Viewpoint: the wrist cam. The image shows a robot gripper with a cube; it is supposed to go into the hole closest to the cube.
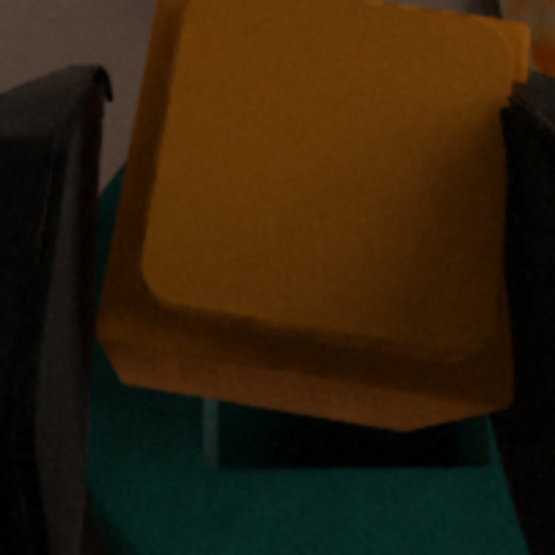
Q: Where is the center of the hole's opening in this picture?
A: (337, 325)
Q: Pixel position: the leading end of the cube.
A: (282, 261)
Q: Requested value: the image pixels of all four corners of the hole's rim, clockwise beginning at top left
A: (203, 201), (458, 194), (491, 467), (203, 469)
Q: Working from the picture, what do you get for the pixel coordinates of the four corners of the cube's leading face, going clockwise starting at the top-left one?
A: (167, 108), (433, 150), (411, 433), (118, 382)
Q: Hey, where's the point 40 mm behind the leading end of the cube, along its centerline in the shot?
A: (327, 164)
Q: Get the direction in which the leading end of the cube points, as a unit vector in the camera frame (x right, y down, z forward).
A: [-0.01, 0.38, 0.93]
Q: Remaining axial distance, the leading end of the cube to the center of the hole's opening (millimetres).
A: Can't tell exactly when looking along the axis: about 10 to 25 mm. A side view would help.
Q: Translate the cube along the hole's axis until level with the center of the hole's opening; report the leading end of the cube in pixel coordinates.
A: (284, 300)
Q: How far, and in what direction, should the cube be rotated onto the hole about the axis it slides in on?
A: 9 degrees counterclockwise
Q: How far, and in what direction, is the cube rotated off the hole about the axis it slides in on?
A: 9 degrees clockwise
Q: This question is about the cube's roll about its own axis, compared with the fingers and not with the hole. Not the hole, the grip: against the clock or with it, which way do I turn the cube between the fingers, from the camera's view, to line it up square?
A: against
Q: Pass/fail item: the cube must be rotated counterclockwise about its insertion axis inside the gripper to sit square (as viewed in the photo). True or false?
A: True
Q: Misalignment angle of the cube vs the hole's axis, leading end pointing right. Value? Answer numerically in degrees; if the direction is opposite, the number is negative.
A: -6
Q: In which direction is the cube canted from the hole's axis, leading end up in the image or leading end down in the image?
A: Up
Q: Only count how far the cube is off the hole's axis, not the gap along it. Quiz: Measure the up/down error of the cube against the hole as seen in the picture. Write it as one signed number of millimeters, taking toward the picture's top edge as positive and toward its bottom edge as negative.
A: +3 mm
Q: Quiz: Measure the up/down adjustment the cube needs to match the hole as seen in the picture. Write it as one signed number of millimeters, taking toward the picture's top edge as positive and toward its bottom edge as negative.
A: -3 mm
